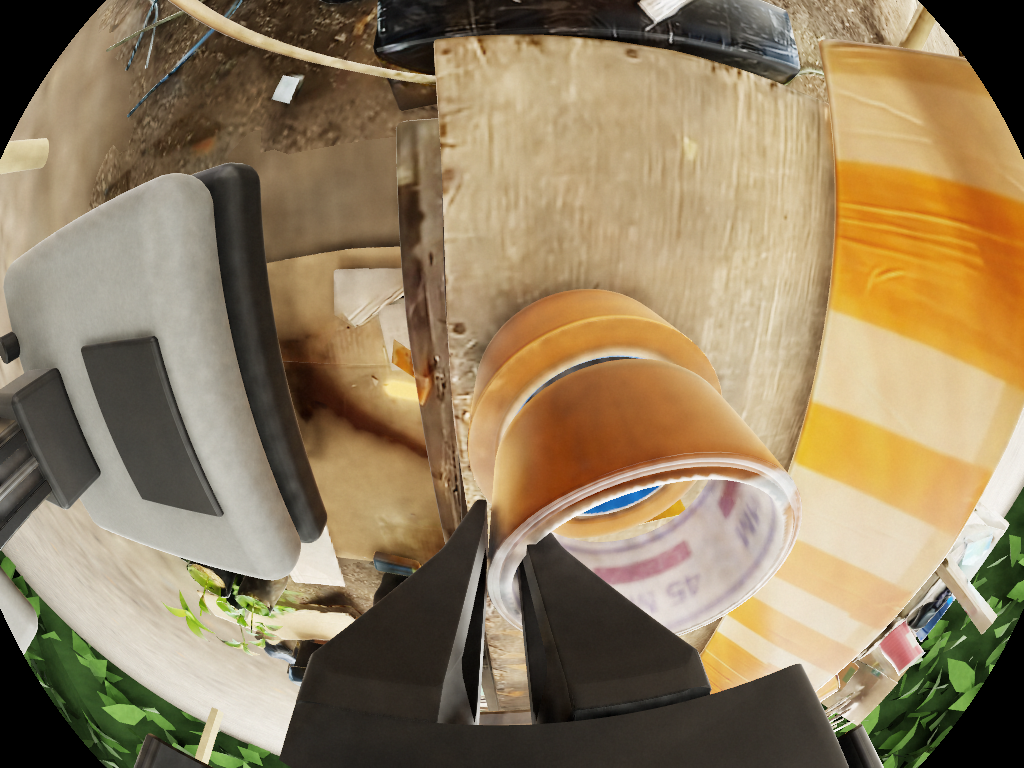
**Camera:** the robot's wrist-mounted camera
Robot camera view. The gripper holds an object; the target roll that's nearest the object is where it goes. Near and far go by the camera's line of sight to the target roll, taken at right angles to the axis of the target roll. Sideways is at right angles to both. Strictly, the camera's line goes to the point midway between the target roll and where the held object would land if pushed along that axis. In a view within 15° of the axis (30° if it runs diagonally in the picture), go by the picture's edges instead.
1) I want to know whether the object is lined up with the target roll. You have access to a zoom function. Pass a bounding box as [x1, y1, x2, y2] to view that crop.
[370, 110, 910, 650]
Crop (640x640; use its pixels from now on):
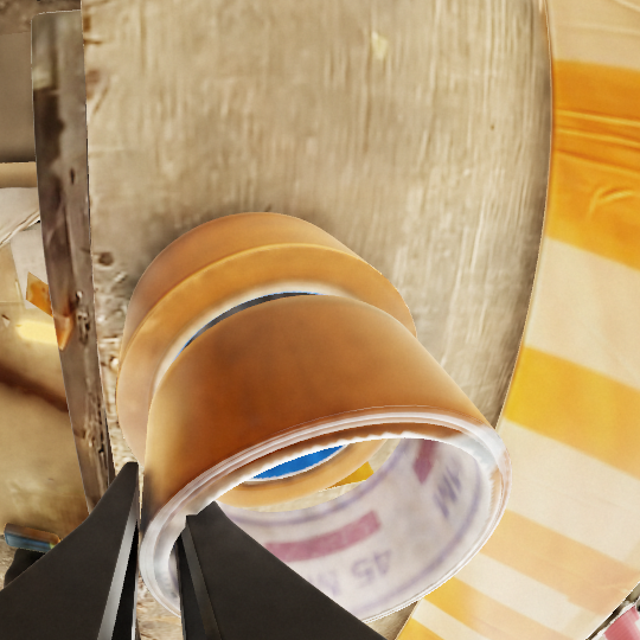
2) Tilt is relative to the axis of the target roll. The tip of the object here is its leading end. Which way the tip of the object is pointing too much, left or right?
It points too much to the right.
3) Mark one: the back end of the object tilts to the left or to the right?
left
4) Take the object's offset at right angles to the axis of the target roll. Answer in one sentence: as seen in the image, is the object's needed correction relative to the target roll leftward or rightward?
Its needed correction is leftward.
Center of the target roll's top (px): (278, 400)
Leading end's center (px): (295, 431)
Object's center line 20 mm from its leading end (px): (308, 480)
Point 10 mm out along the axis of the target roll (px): (285, 418)
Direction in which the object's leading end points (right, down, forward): [0.04, -0.47, 0.88]
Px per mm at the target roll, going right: 3.0
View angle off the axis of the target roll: 38 degrees
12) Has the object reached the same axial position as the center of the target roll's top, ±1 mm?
No
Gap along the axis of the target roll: 18.3 mm
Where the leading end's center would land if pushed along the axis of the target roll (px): (280, 396)
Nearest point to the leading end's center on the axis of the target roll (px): (292, 435)
